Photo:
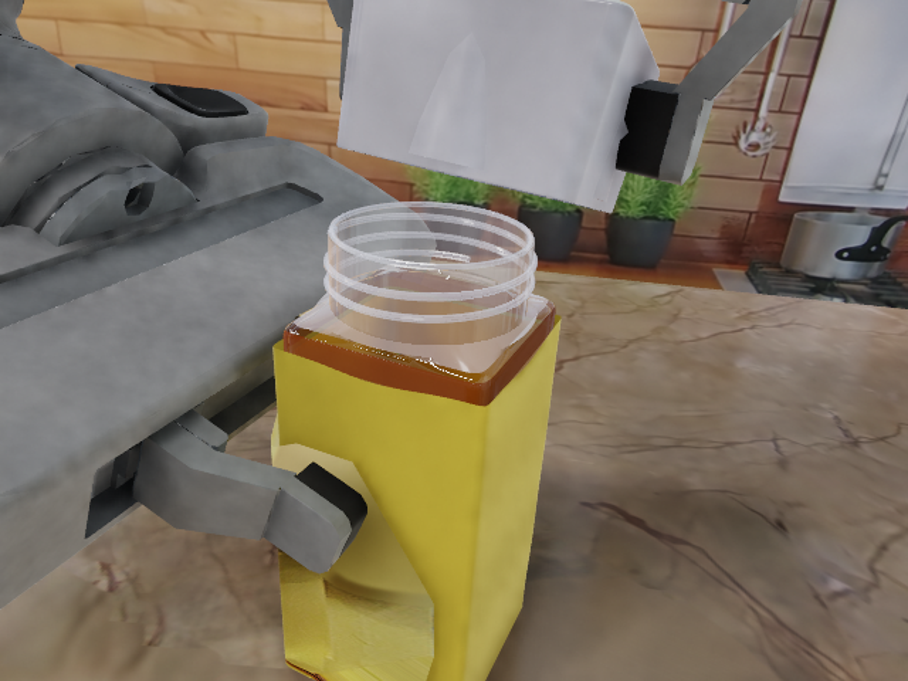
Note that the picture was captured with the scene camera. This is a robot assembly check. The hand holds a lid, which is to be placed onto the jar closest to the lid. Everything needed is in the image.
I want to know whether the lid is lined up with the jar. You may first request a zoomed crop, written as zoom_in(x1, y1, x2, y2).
zoom_in(160, 0, 720, 560)
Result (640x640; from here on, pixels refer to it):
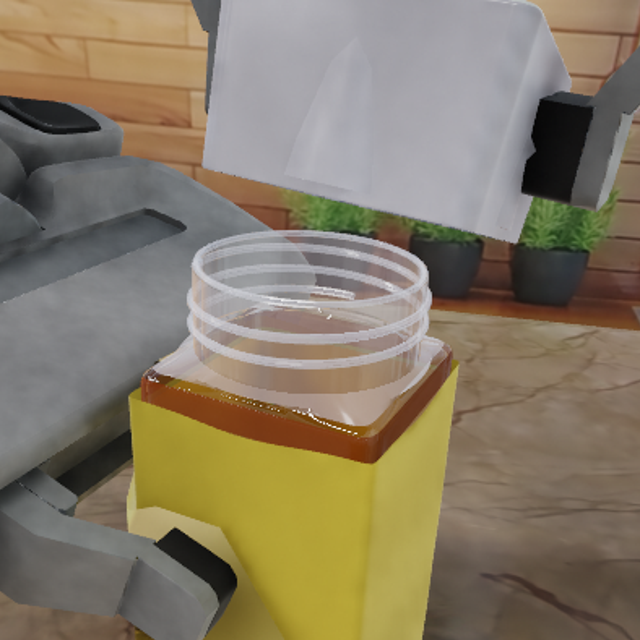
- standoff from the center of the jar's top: 12.1 mm
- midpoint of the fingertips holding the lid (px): (397, 164)
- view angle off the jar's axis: 72.5°
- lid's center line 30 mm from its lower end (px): (410, 50)
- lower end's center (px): (372, 208)
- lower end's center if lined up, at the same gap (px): (314, 202)
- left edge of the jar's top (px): (192, 254)
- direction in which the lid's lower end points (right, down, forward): [-0.23, 0.95, 0.21]
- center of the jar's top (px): (311, 261)
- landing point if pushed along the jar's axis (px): (367, 268)
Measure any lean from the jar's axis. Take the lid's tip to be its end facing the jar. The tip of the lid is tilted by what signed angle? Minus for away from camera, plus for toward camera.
+13.7°
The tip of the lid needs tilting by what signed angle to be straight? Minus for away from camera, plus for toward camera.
-13.7°
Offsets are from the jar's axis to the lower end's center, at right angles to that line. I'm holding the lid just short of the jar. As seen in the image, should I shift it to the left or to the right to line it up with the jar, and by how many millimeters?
To the left, 11.5 mm
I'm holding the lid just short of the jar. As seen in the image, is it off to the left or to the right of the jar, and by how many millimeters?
To the right, 11.5 mm
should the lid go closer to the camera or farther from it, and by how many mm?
farther from the camera, 2.1 mm
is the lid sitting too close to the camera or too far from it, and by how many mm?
too close to the camera, 2.1 mm
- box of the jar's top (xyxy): [192, 229, 428, 302]
